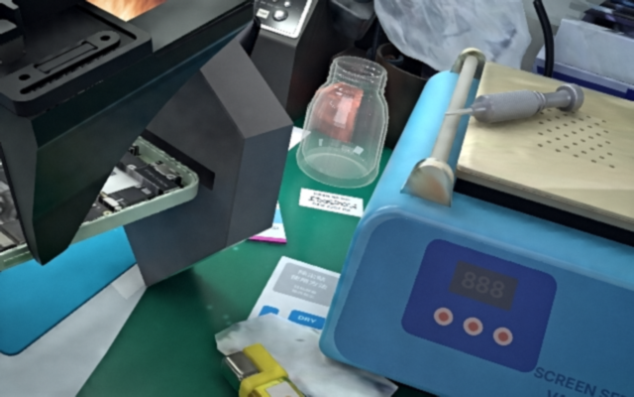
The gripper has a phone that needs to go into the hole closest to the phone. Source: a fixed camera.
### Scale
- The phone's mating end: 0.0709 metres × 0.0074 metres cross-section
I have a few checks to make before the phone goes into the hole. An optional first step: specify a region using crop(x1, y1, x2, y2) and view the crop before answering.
crop(0, 0, 390, 390)
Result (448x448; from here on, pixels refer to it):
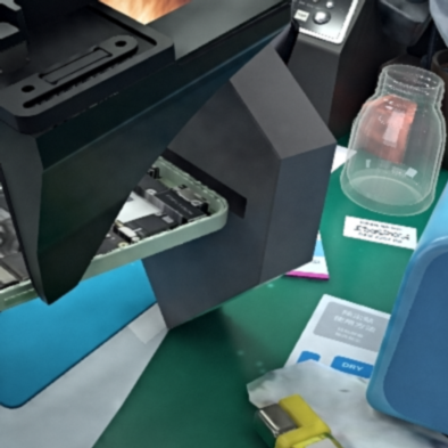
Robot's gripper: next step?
Move the phone 2.2 mm up in the image and 1.2 mm towards the camera. Then slide it straight in.
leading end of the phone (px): (181, 177)
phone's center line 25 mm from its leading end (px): (133, 191)
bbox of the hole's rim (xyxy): [130, 125, 247, 219]
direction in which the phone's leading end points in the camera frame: [0.61, -0.27, 0.74]
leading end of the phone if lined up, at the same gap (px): (181, 171)
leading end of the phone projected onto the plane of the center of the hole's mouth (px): (185, 176)
